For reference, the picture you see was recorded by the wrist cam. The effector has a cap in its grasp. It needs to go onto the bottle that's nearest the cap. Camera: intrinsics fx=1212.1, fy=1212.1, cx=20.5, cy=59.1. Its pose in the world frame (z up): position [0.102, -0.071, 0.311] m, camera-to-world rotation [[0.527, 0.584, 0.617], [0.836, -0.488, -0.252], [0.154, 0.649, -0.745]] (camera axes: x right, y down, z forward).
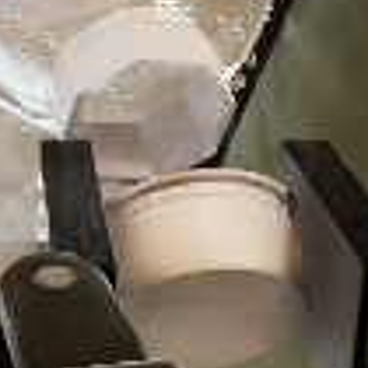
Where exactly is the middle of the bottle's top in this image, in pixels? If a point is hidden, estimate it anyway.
(147,125)

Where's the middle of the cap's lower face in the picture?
(187,233)

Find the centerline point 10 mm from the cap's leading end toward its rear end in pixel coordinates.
(201,297)

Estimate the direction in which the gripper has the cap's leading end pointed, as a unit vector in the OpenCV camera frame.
[-0.09, -0.74, 0.66]

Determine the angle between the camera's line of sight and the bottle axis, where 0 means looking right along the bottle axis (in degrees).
46°

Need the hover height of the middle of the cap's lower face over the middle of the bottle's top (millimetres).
11 mm

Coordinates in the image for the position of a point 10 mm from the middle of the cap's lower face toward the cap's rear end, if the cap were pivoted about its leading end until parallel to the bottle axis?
(207,291)

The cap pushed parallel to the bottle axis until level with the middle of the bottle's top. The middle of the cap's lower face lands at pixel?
(167,173)

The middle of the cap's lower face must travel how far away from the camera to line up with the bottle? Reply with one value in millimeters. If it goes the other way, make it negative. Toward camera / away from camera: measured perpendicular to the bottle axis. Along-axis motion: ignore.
-11

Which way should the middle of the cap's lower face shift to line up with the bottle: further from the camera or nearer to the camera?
Nearer

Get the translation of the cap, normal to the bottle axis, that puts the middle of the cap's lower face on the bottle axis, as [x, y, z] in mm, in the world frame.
[-10.5, 2.3, 0.0]

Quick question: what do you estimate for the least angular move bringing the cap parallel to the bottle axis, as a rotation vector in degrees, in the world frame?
[-7, -4, 0]

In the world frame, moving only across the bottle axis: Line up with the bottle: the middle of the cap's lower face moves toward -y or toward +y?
+y

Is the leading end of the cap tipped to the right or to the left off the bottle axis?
Right

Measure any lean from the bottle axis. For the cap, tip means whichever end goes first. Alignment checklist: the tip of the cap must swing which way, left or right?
left

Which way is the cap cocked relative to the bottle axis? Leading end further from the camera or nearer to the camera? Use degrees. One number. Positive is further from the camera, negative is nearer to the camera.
-6

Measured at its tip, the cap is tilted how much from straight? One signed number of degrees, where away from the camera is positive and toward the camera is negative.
-6°

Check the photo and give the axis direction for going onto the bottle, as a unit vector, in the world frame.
[0.00, 0.00, -1.00]
